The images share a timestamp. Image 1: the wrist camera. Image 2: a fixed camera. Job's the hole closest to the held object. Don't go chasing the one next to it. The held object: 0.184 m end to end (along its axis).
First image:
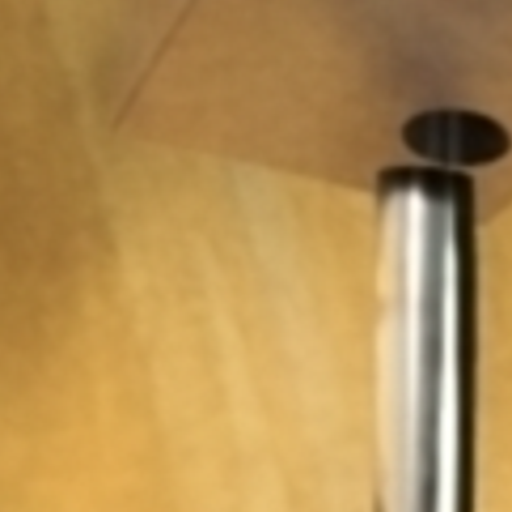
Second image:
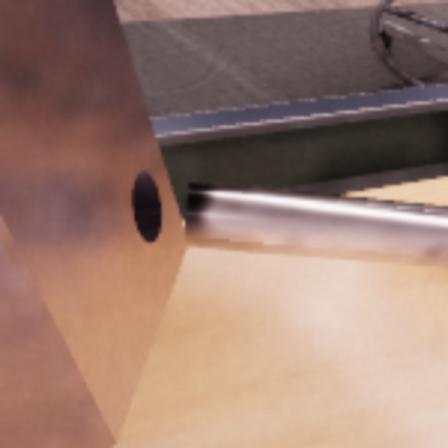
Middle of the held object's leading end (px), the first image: [425, 176]
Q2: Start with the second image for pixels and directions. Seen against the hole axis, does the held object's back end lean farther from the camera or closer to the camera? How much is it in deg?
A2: 16° farther
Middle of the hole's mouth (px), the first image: [456, 138]
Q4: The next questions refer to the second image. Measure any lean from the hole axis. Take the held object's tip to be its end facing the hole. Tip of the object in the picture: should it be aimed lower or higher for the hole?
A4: lower
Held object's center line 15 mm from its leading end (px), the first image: [424, 345]
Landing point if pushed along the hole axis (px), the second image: [139, 217]
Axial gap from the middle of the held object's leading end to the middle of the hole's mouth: 5.6 mm
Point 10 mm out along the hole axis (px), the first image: [457, 232]
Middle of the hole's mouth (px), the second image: [147, 207]
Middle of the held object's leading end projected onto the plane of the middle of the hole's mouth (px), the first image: [425, 124]
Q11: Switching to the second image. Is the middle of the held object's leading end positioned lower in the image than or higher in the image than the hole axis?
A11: Lower
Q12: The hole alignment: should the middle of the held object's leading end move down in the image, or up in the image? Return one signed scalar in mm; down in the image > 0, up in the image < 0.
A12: -1.1
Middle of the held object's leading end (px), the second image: [186, 213]
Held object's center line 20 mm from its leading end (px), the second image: [352, 228]
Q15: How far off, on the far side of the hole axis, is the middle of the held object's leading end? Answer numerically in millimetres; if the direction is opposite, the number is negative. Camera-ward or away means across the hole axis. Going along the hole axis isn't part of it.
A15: -3.1
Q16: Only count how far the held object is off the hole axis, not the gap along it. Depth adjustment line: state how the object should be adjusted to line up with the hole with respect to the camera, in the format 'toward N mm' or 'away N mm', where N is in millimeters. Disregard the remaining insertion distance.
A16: away 3.1 mm
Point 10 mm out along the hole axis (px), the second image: [228, 200]
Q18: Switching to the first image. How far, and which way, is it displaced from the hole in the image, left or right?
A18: 2.6 mm left
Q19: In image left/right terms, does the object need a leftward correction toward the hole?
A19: No
